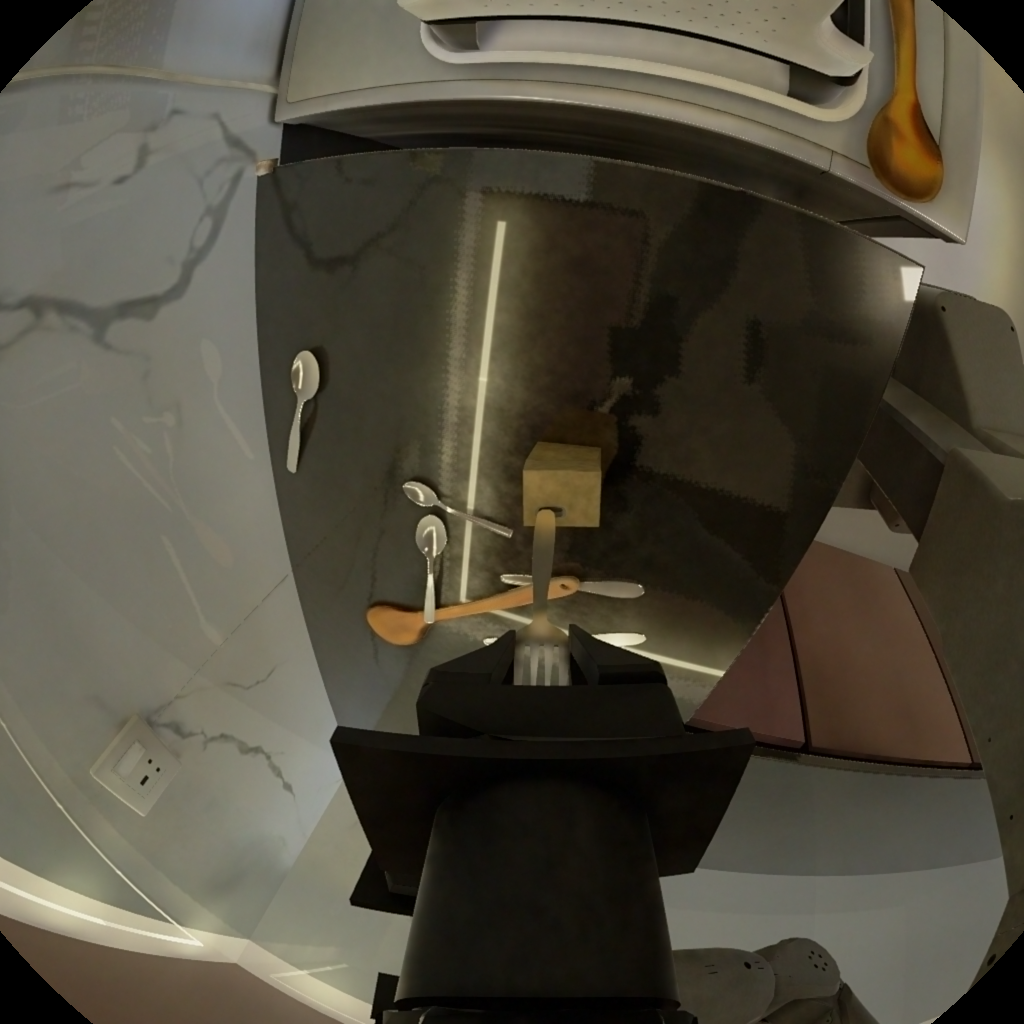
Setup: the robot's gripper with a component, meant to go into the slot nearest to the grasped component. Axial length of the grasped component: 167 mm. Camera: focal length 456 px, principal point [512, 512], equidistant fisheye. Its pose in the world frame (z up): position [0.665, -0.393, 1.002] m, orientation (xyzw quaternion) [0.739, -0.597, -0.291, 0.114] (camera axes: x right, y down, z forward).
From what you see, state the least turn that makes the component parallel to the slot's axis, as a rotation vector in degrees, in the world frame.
[-2, 12, 3]
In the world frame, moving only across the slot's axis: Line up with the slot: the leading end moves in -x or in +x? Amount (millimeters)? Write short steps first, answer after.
Move right ≈ 3.1 mm, along [0.14, -0.97, -0.22]
Move away from the camera ≈ 3.1 mm, along [-0.95, -0.20, 0.25]
x: 3.1 × 0.14 + 3.1 × -0.95 = -2.5 mm
Final answer: 2.5 mm -x
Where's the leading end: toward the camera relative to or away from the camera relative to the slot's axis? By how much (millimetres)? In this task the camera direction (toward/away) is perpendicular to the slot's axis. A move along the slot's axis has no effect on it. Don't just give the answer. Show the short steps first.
Leading end at [546, 510], slot at [550, 512]
Gap along the axis ≈ 5.2 mm
Pushed straight in, it lands at [546, 507]
Its miss has a component of 4.2 px toward the camera
Scale that way ≈ 1.37 px/mm
Offset = 4.2 / 1.37 = 3.1 mm
Final answer: 3.1 mm toward
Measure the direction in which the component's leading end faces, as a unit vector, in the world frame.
[-0.07, 0.21, -0.98]
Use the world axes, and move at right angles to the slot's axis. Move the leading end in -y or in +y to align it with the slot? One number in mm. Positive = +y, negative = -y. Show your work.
Move right ≈ 3.1 mm, along [0.14, -0.97, -0.22]
Move away from the camera ≈ 3.1 mm, along [-0.95, -0.20, 0.25]
y: 3.1 × -0.97 + 3.1 × -0.2 = -3.6 mm
Final answer: -3.6
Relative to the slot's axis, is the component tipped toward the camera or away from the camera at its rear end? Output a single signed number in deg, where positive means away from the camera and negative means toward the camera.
13
